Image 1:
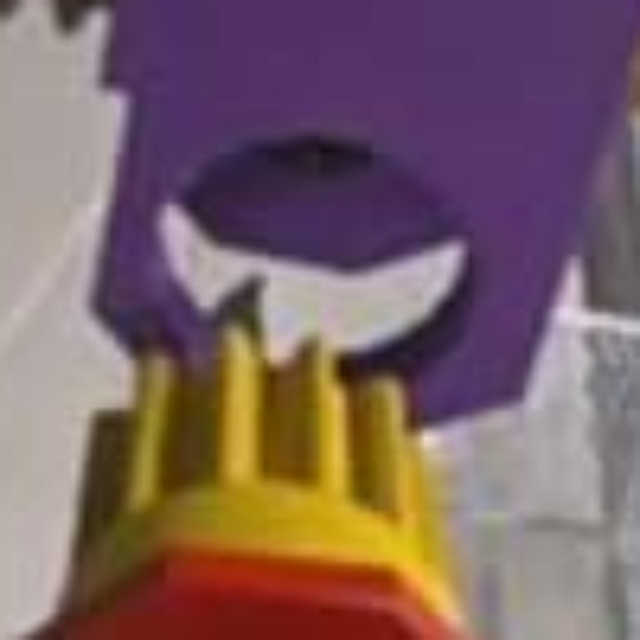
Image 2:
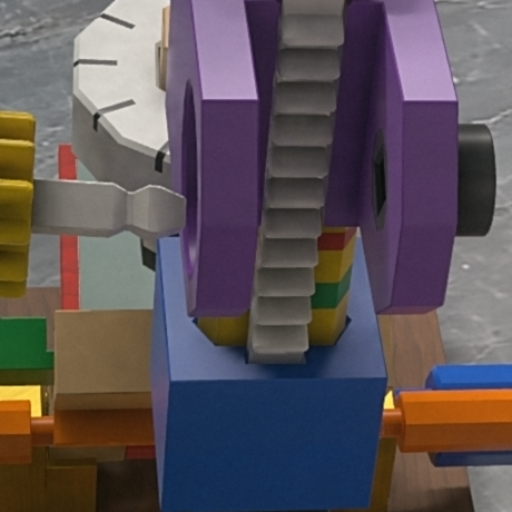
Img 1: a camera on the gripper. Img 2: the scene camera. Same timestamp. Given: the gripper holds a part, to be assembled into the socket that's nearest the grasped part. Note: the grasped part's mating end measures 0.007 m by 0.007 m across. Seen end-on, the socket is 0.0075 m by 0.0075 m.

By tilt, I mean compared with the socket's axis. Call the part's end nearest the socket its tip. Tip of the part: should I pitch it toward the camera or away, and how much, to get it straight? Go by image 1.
Toward, 1.7°

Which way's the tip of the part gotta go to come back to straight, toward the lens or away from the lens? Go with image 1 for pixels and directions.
Toward

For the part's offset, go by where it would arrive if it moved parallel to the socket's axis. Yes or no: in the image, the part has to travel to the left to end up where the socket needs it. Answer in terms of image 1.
No

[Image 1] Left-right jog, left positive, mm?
-4.5 mm

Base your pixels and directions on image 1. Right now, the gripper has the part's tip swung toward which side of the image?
Left

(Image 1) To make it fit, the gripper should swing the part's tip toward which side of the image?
Right

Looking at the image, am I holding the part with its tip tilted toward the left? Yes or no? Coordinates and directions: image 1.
Yes

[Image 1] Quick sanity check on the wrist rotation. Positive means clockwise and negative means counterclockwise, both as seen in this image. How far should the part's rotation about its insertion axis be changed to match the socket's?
-8.6°

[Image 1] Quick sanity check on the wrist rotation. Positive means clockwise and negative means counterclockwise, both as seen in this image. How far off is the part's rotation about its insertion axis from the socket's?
8.6°

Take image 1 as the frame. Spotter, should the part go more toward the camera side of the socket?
Yes
